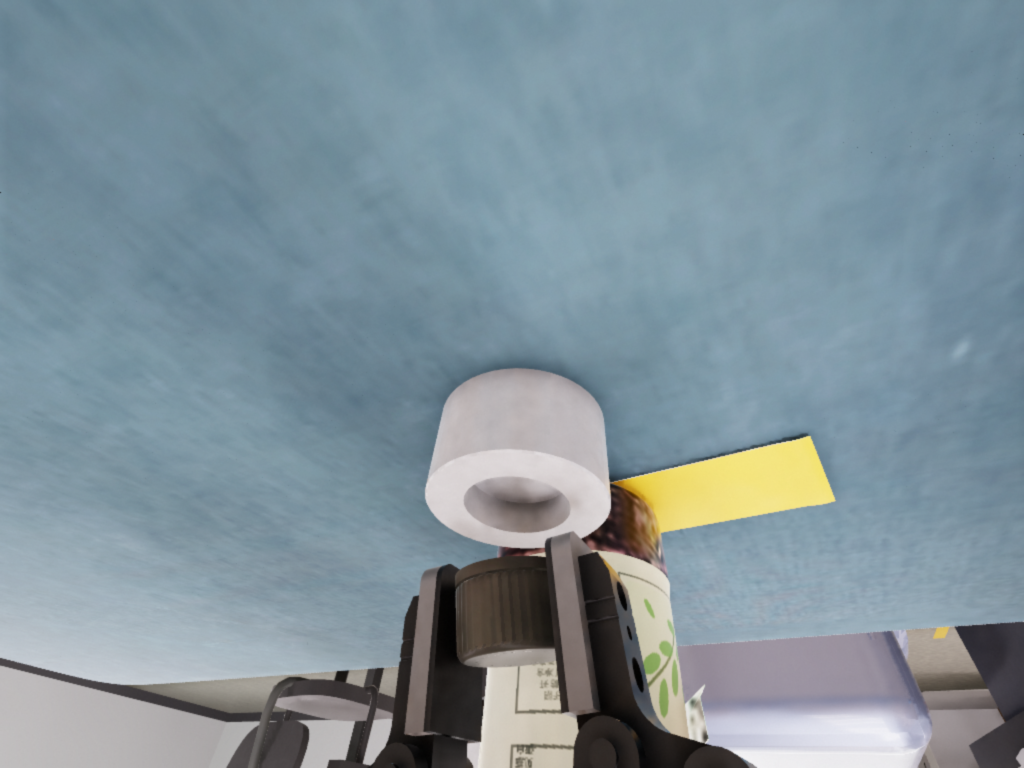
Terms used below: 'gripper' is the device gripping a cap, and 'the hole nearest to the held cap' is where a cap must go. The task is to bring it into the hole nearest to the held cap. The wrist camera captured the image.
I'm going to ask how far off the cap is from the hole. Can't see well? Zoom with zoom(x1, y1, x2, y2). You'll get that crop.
zoom(380, 380, 690, 690)
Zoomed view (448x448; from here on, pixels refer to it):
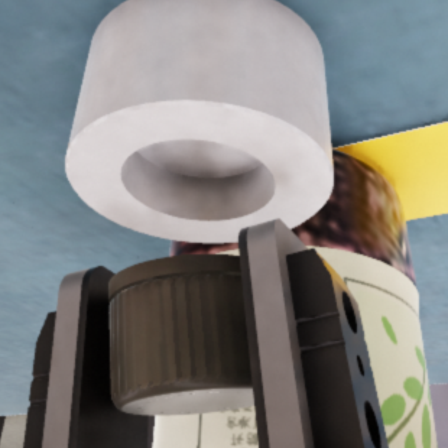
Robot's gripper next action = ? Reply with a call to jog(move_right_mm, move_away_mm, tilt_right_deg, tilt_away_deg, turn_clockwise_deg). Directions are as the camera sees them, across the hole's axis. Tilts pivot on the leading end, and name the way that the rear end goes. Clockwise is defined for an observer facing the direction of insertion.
jog(0.1, 0.4, -9, -7, 0)
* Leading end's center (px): [190, 280]
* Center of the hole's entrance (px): [197, 183]
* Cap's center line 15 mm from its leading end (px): [197, 370]
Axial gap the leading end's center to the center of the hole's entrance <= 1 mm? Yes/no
No
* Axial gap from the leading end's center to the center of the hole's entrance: 20.4 mm
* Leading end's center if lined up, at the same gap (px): [191, 281]
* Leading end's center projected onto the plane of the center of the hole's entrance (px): [197, 182]
